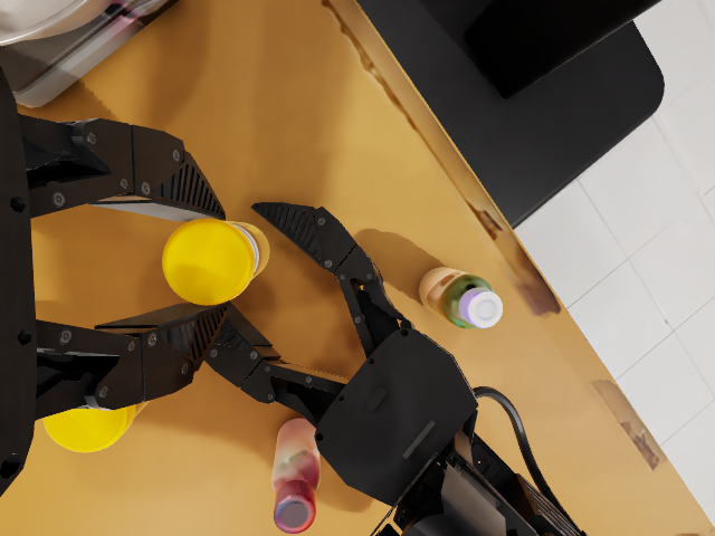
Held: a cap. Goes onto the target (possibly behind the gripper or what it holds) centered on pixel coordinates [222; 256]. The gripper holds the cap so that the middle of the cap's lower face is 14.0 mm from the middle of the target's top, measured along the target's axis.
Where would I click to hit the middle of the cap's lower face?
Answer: [213, 261]
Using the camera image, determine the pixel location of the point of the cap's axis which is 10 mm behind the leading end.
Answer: [207, 261]
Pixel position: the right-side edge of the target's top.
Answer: [257, 256]
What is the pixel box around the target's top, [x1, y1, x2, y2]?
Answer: [187, 223, 256, 289]
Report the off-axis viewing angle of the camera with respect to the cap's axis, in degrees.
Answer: 18
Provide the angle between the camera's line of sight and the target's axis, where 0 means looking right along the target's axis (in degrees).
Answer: 13
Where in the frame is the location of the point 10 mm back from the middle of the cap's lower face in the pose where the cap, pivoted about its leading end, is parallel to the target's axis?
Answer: [208, 263]
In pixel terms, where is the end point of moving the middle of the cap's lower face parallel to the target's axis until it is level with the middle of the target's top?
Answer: [219, 259]
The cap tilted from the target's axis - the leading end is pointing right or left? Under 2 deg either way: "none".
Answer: Right
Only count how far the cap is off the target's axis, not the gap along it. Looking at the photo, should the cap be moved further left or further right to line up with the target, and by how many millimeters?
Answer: Further right, 1.7 mm
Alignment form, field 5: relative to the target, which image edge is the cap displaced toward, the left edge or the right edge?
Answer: Left edge
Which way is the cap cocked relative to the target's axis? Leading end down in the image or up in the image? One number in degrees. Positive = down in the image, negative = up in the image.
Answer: 5
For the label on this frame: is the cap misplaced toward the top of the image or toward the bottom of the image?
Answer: Bottom
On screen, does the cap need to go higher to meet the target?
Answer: Yes
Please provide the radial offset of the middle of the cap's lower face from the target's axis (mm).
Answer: 2.3
